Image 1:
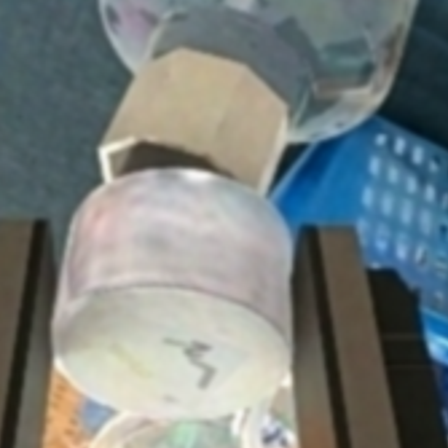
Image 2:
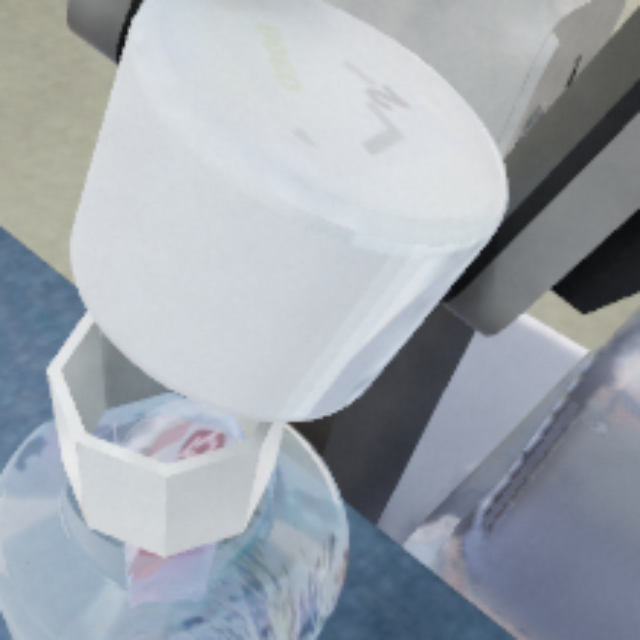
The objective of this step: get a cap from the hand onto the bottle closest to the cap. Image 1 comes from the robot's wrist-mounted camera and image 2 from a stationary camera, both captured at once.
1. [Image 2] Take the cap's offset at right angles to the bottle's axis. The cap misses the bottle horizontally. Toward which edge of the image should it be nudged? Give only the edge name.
left

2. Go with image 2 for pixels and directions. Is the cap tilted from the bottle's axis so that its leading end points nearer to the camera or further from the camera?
nearer

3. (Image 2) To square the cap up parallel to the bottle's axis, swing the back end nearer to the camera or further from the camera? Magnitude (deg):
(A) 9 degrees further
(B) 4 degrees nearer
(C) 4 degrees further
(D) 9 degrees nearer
B

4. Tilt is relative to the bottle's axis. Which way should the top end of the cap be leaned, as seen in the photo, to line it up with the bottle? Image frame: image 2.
Left

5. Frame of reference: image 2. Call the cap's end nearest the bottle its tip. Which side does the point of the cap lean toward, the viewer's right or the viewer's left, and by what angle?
The viewer's left, 18°

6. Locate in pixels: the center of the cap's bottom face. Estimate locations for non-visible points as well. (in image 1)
[181, 239]

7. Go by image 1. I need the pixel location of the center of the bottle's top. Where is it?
[175, 189]

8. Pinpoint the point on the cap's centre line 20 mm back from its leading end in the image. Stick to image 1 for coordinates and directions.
[170, 353]

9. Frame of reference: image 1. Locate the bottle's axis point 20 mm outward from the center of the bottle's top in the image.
[128, 297]

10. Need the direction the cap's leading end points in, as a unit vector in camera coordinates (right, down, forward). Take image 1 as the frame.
[0.05, -0.73, 0.68]

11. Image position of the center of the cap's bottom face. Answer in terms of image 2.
[226, 299]

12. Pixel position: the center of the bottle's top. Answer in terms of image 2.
[169, 371]

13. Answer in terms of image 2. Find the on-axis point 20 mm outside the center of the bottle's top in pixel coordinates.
[175, 216]

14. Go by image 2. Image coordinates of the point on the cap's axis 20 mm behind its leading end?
[327, 108]

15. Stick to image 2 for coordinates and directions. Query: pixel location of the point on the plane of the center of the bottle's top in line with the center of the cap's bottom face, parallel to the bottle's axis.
[218, 367]

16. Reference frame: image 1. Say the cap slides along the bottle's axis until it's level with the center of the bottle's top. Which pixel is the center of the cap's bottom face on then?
[203, 187]
